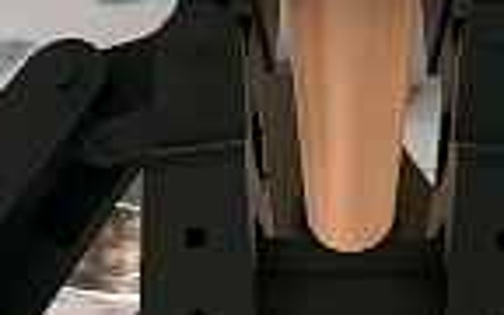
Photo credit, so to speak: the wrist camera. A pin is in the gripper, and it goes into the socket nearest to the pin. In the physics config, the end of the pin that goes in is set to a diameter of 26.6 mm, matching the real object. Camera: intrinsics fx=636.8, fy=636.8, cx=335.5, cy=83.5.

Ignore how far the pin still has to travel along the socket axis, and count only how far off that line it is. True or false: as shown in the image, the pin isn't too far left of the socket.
True
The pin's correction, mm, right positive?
-2 mm
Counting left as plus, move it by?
2 mm
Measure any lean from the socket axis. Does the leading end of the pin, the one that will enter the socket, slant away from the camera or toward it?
toward
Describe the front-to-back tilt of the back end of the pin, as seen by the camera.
Leaning away from the camera
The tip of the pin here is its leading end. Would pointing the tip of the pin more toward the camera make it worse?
Yes
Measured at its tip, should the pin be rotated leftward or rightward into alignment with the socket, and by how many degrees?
Rightward, 3°
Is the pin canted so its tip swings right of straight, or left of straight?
Left
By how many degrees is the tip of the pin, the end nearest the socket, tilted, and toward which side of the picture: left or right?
3° to the left
